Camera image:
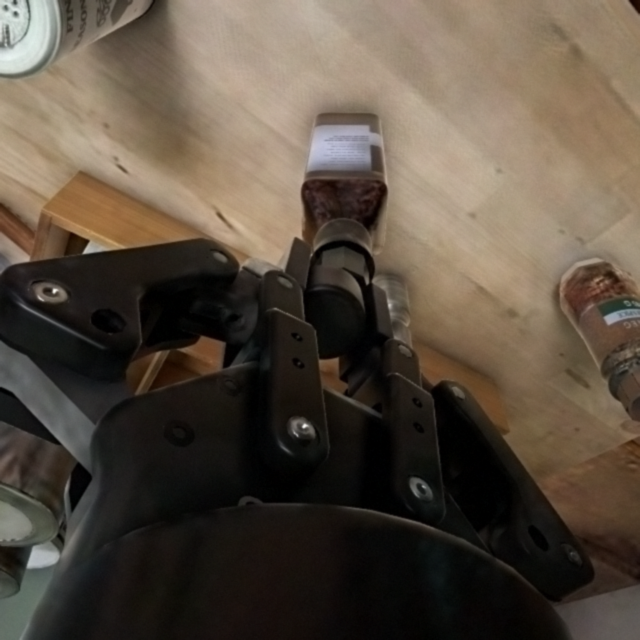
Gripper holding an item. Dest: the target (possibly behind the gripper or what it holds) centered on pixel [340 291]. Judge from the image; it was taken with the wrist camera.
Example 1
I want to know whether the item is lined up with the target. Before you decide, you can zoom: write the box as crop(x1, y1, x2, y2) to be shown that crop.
crop(230, 210, 380, 360)
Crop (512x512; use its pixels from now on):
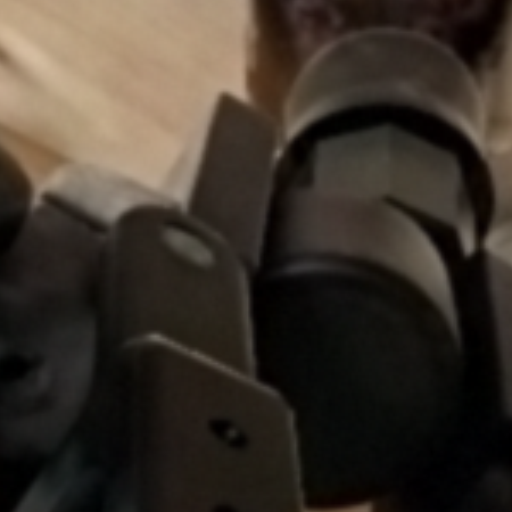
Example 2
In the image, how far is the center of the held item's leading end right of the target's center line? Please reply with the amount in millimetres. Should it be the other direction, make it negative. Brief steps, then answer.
Leading end at (321,308), target at (376,278)
Gap along the axis ≈ 12.2 mm
Pushed straight on, it lands at (327,237)
Its miss has a component of 51.7 px left
Scale that way ≈ 9.15 px/mm
Offset = 51.7 / 9.15 = 5.7 mm
Answer: -5.7
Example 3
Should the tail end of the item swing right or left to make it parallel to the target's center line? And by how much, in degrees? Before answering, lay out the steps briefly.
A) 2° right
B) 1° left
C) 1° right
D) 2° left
Leading end at (321,308)
10 mm back along its center line: (320,352)
If it were straight, that would be at (316,371)
The difference has a component of 3.3 px right
At about 10.22 px/mm, that's 3.3 / 10.22 = 0.3 mm
Its tail end leans asin(0.3 / 10) = 2° that way, so its leading end points left
Answer: D
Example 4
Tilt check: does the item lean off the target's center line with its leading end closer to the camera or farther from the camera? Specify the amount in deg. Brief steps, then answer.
If it were straight, the item would be seen about 39° from end-on
It's seen about 26° from end-on
Its tail end leans 39 - 26 = 13° closer to the camera, so its leading end points farther from the camera
Answer: Farther, 13°
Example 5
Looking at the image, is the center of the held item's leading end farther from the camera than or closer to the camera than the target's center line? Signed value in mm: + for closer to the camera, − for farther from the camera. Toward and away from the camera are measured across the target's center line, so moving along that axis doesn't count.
5.2
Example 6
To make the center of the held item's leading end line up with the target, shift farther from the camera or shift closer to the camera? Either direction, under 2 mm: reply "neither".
Farther
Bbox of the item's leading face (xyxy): [193, 186, 451, 420]
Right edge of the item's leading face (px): (452,313)
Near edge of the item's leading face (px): (326,185)
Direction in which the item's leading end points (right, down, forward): [0.01, -0.47, 0.88]
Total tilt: 13°
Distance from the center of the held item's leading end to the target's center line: 7.7 mm
